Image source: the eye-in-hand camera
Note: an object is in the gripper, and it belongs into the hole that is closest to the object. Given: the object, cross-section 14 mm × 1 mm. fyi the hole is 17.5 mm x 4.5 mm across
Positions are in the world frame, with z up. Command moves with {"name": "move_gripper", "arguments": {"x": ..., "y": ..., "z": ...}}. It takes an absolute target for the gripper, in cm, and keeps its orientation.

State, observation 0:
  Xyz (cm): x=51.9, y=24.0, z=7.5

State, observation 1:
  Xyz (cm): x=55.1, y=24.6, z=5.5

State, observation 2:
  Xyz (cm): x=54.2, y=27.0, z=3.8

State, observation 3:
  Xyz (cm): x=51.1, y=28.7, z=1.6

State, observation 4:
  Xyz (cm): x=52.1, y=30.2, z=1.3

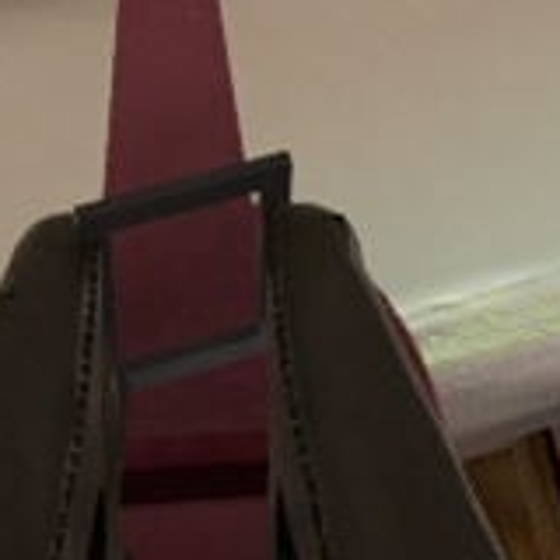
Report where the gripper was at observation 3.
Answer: x=51.1, y=28.7, z=1.6
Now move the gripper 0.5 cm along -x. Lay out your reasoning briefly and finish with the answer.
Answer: Now at x=52.1, y=30.2, z=1.3
Move by x=-0.5, y=0.0, z=0.0
x: 52.1 - 0.5 = 51.6
y: 30.2 + 0.0 = 30.2
z: 1.3 + 0.0 = 1.3
So: {"name": "move_gripper", "arguments": {"x": 51.6, "y": 30.2, "z": 1.3}}
